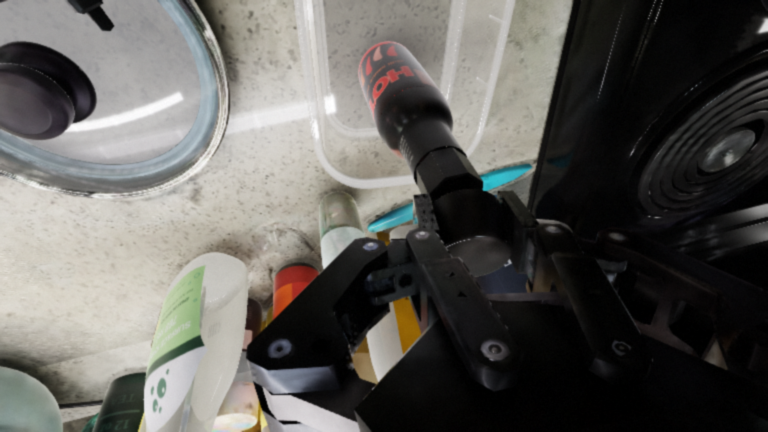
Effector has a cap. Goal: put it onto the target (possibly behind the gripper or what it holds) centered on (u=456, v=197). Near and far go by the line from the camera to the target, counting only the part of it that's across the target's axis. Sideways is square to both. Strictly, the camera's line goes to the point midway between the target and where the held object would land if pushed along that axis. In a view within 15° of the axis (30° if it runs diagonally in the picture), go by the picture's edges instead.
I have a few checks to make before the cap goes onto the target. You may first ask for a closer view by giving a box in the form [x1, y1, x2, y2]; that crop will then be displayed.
[370, 130, 530, 290]
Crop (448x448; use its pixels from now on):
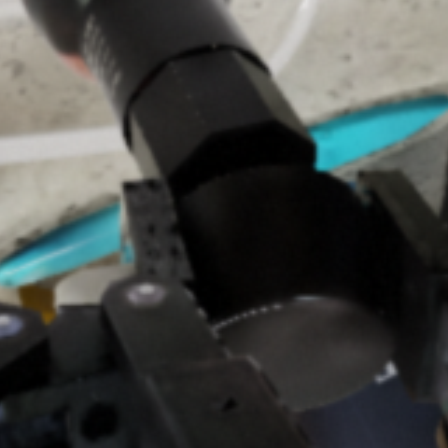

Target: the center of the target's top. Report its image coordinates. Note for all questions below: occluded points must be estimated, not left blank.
x=240, y=187

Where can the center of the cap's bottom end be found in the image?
x=258, y=233

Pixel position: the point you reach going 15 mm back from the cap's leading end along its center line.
x=274, y=306

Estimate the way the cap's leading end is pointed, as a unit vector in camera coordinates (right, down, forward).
[-0.02, -0.77, 0.64]

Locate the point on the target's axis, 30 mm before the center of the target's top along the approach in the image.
x=310, y=312

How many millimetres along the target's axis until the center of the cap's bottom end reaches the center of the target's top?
9.5 mm

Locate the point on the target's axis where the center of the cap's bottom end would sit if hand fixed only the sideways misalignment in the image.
x=260, y=224

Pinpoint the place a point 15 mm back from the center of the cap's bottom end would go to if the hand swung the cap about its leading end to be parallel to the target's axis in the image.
x=293, y=297

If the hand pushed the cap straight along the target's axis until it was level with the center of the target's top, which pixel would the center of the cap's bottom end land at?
x=239, y=197

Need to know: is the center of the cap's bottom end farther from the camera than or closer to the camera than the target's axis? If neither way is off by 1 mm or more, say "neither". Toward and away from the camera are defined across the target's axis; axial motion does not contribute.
farther

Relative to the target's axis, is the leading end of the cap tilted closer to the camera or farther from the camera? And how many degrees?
1° closer

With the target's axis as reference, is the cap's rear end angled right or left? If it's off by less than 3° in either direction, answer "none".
left
